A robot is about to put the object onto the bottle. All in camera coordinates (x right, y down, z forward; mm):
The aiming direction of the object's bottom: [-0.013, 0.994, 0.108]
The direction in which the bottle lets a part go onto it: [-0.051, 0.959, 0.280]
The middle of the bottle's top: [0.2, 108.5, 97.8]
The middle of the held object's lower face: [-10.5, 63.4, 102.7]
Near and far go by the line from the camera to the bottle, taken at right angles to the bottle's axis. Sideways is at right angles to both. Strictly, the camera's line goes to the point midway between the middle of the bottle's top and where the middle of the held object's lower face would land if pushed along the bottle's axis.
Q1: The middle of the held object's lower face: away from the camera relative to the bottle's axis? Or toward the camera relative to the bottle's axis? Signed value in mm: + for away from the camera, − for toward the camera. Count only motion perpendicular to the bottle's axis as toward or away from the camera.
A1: 17
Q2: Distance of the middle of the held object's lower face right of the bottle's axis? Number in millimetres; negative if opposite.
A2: -13
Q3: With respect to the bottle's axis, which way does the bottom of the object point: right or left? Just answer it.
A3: Right
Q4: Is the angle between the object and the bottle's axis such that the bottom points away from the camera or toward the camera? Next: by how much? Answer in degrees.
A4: Toward, 10°
